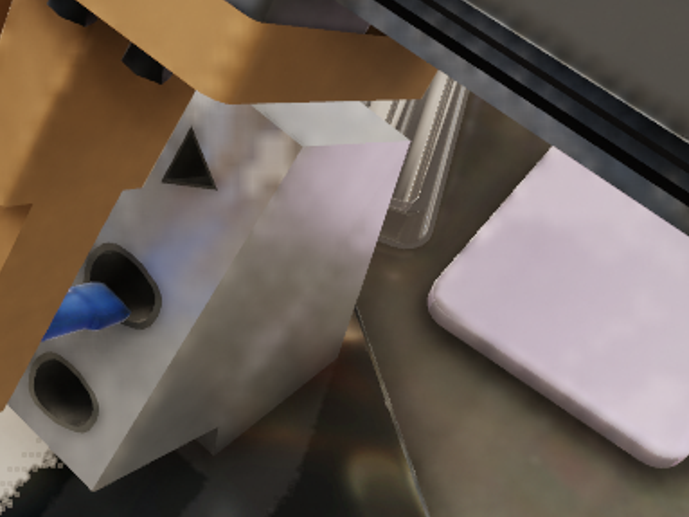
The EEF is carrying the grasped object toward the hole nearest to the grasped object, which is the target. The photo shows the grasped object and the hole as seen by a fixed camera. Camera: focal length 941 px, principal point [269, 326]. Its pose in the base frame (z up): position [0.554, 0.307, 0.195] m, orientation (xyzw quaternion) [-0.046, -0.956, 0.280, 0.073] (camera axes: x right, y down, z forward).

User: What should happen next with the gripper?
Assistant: It's lined up and straight, so slide it straight in.
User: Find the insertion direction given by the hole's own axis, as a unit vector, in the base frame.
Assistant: [-0.63, -0.55, -0.56]
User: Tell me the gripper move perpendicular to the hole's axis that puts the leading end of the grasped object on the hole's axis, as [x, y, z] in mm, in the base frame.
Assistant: [-0.5, -0.9, 1.4]
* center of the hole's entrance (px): [121, 288]
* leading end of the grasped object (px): [117, 298]
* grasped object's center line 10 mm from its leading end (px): [73, 311]
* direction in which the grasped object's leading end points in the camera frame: [0.50, -0.21, 0.84]
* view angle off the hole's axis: 39.1 deg
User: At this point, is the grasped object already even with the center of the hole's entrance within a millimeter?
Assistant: yes
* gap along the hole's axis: 0.0004 m
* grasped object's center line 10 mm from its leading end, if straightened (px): [74, 309]
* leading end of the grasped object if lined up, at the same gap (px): [120, 288]
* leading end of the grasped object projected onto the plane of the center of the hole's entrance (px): [118, 298]
